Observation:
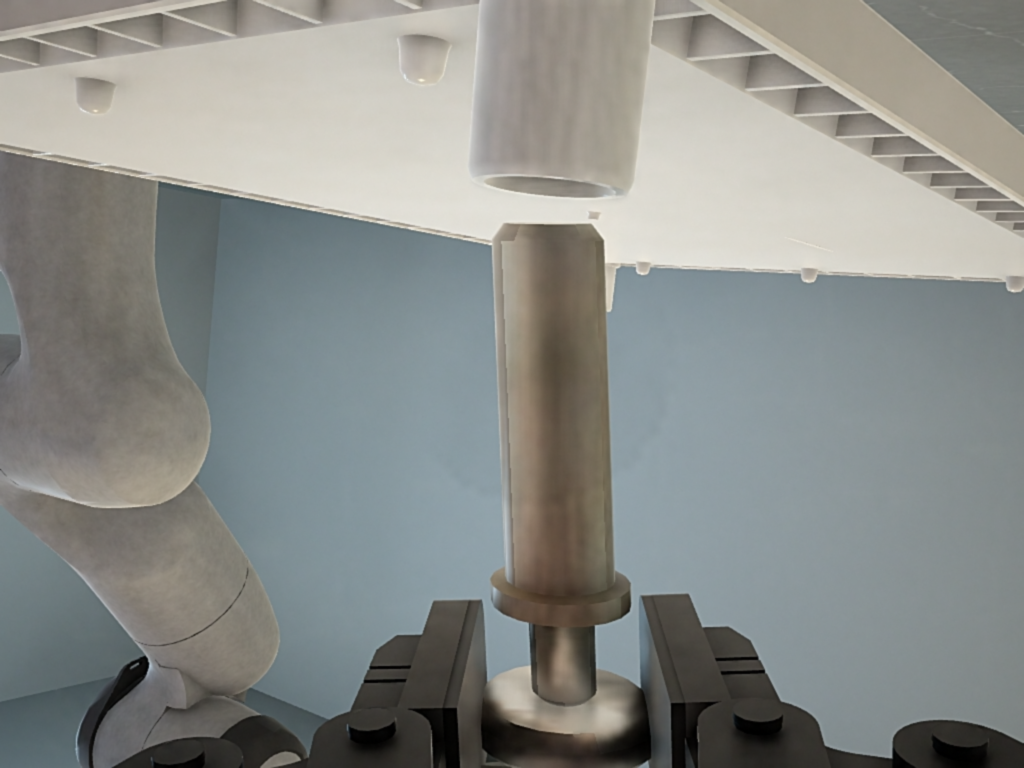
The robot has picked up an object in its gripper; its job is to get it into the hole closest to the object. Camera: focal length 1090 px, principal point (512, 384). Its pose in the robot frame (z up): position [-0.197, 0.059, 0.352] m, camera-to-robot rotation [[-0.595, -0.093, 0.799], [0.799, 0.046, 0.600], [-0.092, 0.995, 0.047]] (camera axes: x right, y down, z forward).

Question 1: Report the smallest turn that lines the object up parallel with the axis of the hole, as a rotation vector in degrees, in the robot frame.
[11, -6, 0]
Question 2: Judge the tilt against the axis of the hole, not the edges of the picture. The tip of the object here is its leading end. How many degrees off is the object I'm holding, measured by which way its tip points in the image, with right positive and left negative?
-6°
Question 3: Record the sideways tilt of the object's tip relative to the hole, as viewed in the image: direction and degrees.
Left, 6°
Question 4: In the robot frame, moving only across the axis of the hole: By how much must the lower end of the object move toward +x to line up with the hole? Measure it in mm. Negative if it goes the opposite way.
-1.3
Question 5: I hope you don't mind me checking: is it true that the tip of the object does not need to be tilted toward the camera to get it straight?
Yes
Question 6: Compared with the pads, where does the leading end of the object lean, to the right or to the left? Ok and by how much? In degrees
2 degrees right
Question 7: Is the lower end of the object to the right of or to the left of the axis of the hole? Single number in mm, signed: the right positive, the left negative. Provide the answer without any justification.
0.1
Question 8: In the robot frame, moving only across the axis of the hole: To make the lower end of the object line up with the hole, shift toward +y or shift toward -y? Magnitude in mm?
1.1 mm -y
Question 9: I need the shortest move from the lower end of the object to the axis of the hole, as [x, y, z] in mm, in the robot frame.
[-1.3, -1.1, 0.0]
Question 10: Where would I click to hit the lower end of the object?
(547, 220)
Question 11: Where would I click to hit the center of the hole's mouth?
(549, 187)
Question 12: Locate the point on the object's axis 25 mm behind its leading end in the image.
(547, 417)
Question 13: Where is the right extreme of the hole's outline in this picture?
(613, 193)
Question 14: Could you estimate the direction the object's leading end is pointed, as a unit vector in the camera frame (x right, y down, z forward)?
[-0.01, -0.97, -0.24]
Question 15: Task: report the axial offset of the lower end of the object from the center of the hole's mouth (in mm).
3.7
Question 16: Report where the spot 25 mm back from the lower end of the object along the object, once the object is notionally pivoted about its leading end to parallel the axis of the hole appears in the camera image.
(528, 423)
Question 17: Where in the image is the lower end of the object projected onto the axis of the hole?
(546, 218)
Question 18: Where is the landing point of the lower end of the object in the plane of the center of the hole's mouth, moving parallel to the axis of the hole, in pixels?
(549, 189)
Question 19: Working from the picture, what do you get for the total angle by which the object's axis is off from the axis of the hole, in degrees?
13
